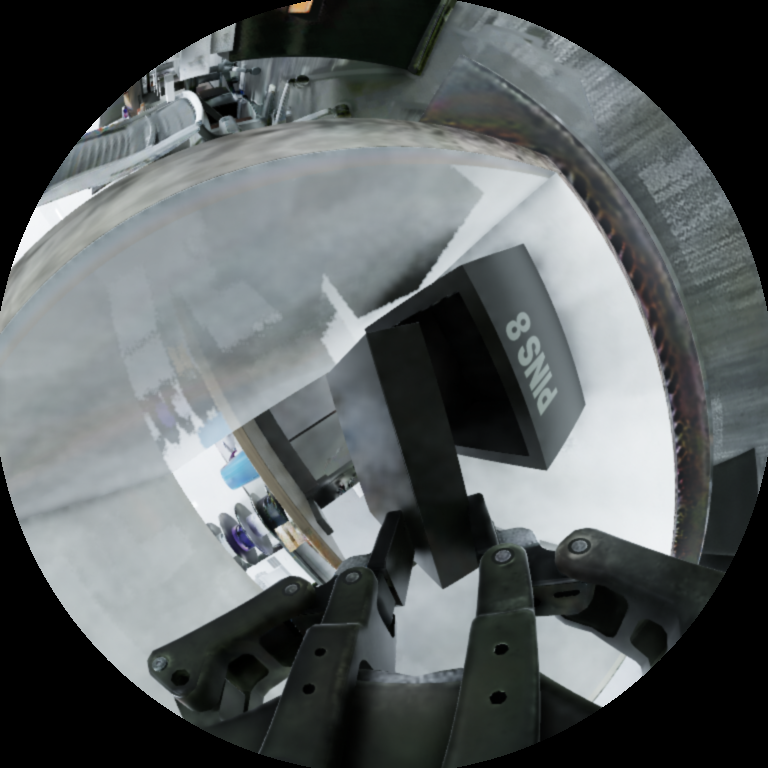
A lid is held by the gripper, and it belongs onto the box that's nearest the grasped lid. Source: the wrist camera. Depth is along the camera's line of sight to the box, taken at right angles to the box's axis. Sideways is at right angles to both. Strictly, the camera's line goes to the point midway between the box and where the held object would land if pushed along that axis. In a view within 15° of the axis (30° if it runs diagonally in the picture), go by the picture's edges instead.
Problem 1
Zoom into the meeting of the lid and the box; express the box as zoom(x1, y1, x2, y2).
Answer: zoom(150, 150, 600, 600)
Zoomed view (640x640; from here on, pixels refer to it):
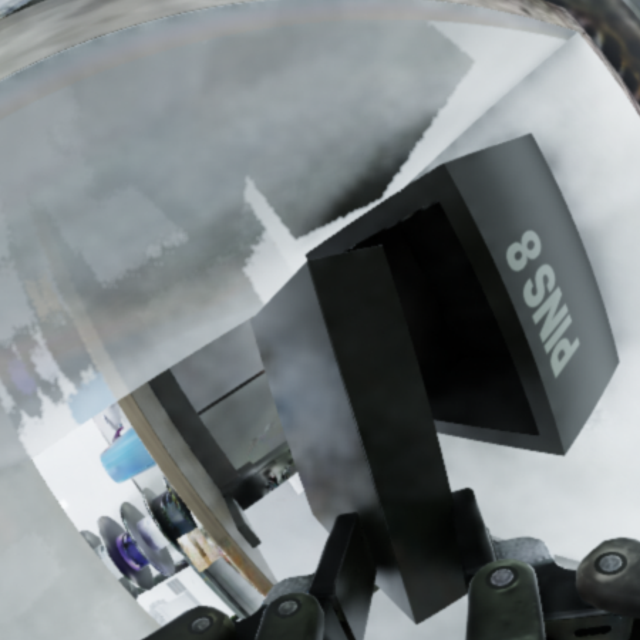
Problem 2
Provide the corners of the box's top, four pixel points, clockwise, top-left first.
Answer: [305, 256], [442, 163], [566, 457], [400, 426]
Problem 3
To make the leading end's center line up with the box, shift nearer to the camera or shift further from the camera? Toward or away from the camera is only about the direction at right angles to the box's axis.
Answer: nearer
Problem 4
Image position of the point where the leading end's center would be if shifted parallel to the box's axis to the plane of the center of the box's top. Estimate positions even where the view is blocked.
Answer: [425, 367]
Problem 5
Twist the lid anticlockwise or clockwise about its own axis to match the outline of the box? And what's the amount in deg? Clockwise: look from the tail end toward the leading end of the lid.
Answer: 3 degrees clockwise
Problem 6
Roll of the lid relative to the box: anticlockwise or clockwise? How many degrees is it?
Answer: 3 degrees anticlockwise
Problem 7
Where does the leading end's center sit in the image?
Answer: [358, 422]
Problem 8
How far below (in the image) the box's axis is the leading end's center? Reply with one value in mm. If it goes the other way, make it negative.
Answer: 10.4
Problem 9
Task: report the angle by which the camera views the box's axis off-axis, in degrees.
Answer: 56
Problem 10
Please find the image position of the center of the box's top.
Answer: [417, 339]
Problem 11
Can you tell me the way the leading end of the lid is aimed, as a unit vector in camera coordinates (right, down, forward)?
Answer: [0.90, -0.27, 0.35]
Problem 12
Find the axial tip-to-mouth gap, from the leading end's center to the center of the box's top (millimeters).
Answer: 36.0
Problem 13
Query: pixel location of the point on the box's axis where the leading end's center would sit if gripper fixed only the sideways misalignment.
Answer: [346, 393]
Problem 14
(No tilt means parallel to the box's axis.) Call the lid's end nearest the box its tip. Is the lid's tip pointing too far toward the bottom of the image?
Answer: Yes
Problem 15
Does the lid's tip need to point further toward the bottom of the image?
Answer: No
